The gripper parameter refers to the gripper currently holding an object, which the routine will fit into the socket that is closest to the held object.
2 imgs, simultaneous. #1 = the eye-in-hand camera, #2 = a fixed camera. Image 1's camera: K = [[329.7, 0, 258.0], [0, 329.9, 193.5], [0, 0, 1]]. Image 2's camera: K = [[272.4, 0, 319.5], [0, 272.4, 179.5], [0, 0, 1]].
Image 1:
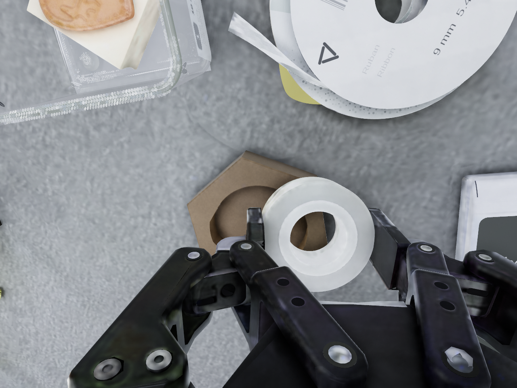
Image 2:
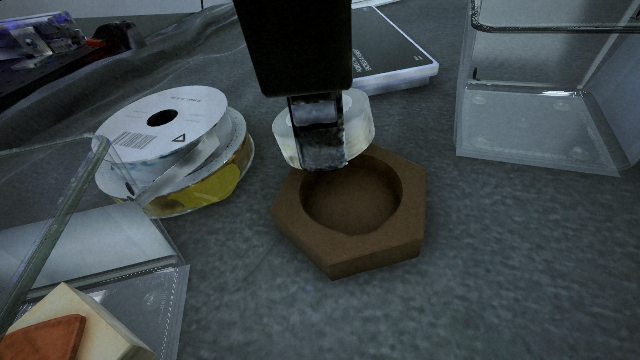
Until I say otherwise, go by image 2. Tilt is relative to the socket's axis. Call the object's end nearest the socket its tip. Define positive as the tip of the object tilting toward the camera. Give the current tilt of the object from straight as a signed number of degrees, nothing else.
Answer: 9

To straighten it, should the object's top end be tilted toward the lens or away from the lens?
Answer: Toward the lens, 9 degrees.

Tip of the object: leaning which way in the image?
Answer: Right

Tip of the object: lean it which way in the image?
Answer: Left

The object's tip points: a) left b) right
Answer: b

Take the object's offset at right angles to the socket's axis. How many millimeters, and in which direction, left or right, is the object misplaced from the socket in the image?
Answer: 9 mm, left

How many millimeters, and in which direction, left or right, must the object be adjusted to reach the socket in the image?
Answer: 9 mm, right

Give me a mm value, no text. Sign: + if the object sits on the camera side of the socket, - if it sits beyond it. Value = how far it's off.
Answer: -28
